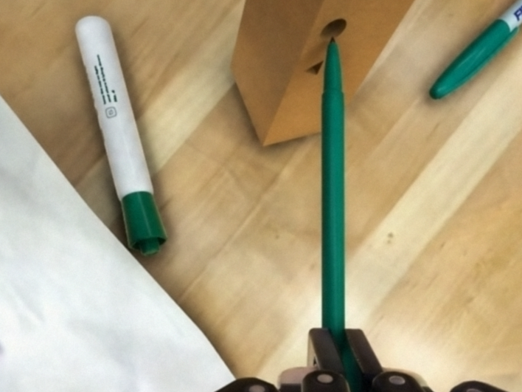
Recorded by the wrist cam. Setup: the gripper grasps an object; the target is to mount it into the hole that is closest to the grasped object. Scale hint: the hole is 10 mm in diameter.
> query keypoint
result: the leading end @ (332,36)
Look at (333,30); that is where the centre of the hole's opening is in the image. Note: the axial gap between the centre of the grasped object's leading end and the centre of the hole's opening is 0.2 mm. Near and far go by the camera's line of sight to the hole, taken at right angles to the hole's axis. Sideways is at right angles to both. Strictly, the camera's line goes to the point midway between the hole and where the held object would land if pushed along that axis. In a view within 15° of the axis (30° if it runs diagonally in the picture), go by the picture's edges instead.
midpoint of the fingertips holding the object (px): (333,352)
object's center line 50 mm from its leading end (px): (333,173)
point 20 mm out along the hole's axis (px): (354,79)
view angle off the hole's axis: 59°
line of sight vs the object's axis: 57°
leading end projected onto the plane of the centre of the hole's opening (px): (332,36)
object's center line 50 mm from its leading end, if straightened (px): (385,161)
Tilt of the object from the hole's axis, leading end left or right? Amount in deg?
right, 21°
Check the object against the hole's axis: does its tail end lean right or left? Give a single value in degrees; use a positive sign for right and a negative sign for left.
-21
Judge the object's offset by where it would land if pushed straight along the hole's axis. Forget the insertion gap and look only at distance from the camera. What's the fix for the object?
Move it toward the camera.
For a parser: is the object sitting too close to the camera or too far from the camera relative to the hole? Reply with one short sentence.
It is too far from the camera.
